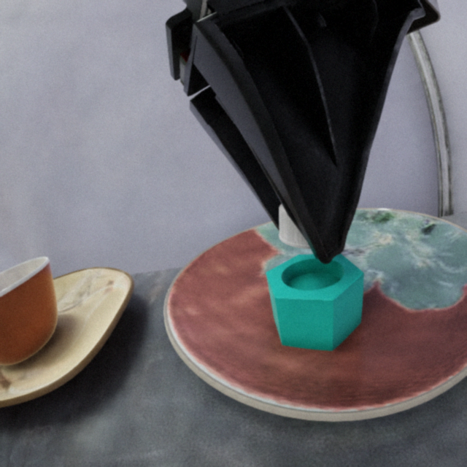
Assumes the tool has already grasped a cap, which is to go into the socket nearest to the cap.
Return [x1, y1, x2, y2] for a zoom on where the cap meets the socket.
[240, 200, 360, 320]
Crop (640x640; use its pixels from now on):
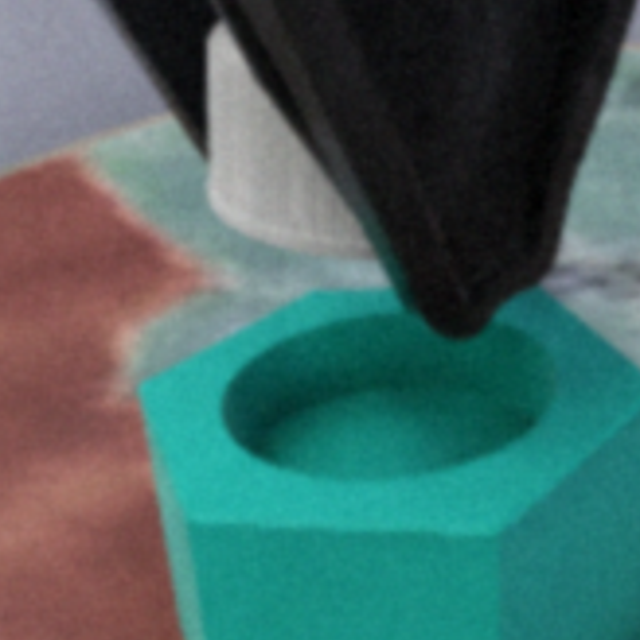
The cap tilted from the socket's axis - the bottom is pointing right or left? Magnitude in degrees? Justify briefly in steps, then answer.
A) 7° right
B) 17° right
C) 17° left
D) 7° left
Bottom at [384, 191]
10 mm back along its center line: [385, 77]
If it were straight, that would be at [370, 77]
The difference has a component of 15.1 px right
At about 11.97 px/mm, that's 15.1 / 11.97 = 1.3 mm
Its top leans asin(1.3 / 10) = 7° that way, so its bottom points left
Final answer: D
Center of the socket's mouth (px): [388, 386]
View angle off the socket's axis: 61°
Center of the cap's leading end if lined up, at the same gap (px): [368, 195]
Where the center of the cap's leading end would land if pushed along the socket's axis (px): [404, 381]
